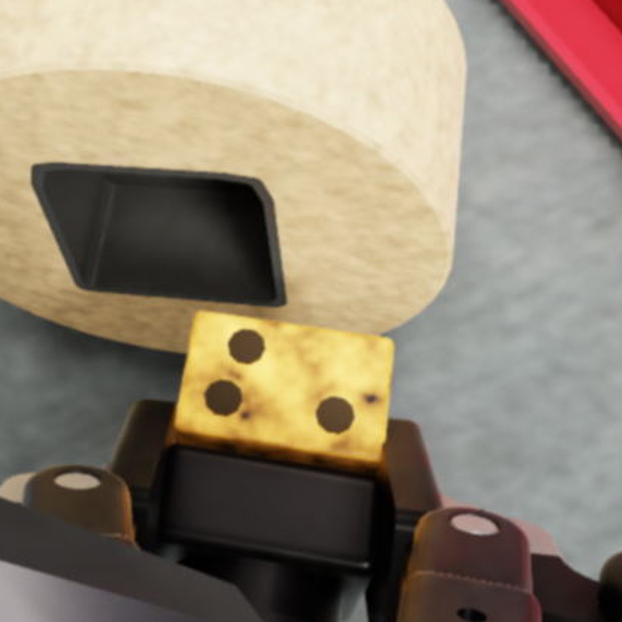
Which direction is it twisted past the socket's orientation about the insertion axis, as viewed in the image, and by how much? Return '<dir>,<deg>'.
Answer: clockwise,7
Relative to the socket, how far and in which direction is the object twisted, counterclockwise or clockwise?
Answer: It's twisted 7° clockwise.
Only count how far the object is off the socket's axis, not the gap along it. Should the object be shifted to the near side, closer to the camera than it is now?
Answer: No
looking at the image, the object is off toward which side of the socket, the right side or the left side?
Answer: the right side
